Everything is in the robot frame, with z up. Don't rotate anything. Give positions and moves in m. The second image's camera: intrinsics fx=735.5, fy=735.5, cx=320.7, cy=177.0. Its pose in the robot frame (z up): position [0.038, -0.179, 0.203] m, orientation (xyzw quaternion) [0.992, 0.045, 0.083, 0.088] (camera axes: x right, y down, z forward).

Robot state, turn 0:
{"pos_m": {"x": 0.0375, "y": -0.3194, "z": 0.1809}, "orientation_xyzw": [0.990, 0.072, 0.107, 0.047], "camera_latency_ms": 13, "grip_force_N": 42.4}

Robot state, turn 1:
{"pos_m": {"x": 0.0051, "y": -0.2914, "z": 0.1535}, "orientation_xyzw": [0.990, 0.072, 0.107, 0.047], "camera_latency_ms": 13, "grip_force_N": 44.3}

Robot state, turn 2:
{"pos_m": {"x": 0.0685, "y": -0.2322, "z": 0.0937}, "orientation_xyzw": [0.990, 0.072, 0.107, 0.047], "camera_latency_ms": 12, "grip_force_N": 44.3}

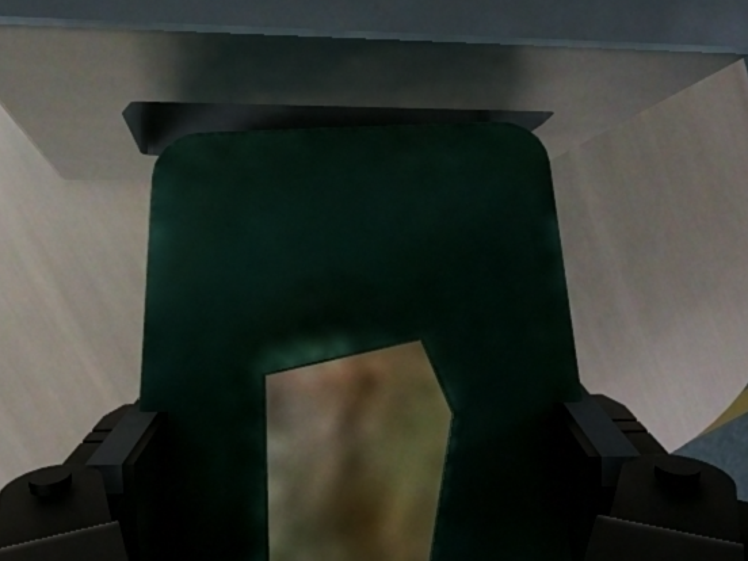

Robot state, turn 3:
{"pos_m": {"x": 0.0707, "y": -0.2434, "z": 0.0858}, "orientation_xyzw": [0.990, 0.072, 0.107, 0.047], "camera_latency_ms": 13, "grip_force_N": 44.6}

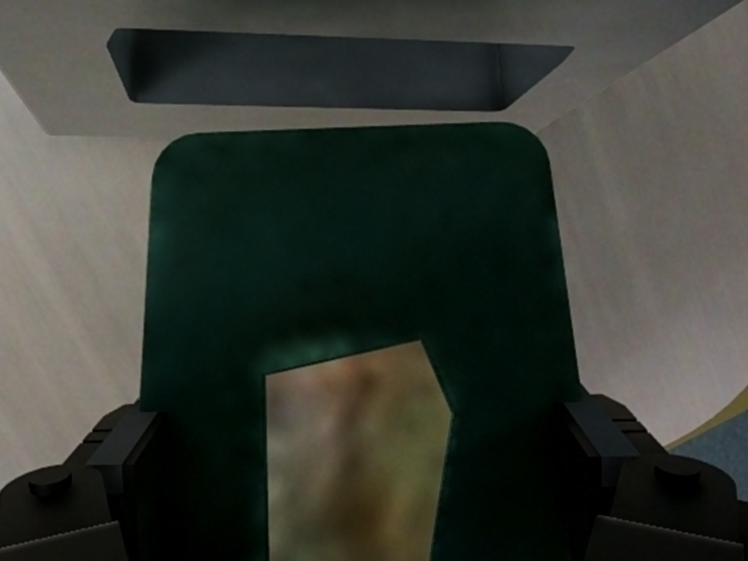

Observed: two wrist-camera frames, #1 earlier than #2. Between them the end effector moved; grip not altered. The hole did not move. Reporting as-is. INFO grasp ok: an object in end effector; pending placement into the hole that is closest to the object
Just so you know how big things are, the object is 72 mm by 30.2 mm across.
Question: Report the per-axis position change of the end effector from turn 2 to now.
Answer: {"x": 0.0022, "y": -0.0112, "z": -0.0079}
